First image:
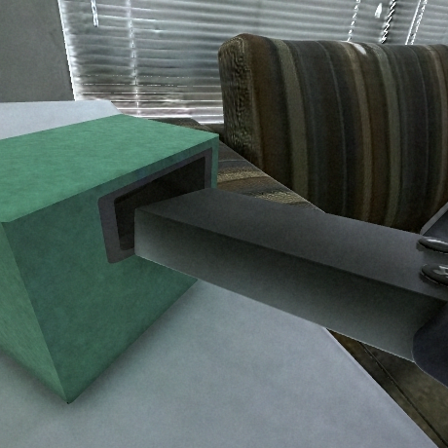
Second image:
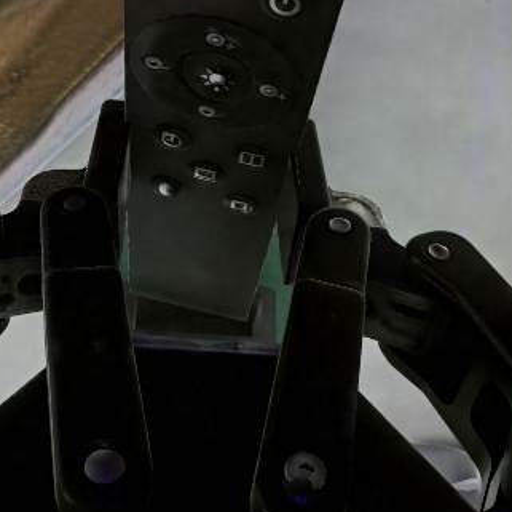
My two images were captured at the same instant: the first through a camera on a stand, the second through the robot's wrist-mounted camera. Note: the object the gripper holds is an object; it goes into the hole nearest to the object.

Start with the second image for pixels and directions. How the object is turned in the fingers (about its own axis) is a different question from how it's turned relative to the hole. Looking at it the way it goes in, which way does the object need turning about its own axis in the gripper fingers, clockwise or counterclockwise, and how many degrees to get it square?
11° counterclockwise

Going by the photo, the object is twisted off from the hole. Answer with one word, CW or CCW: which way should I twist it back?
CCW

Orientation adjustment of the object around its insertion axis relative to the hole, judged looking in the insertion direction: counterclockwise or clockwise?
counterclockwise

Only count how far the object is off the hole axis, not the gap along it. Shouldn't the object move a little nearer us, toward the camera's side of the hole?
Yes

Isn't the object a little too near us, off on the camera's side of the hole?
No

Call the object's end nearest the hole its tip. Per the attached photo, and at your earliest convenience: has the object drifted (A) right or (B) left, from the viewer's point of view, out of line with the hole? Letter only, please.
B

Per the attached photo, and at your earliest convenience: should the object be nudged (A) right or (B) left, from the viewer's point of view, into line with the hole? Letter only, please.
A

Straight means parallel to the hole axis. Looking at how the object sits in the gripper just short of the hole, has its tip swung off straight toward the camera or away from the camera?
Its tip has swung 3° away from the camera.

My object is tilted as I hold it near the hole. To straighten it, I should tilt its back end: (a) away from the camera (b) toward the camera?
a

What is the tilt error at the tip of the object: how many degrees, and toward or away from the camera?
3° away from the camera
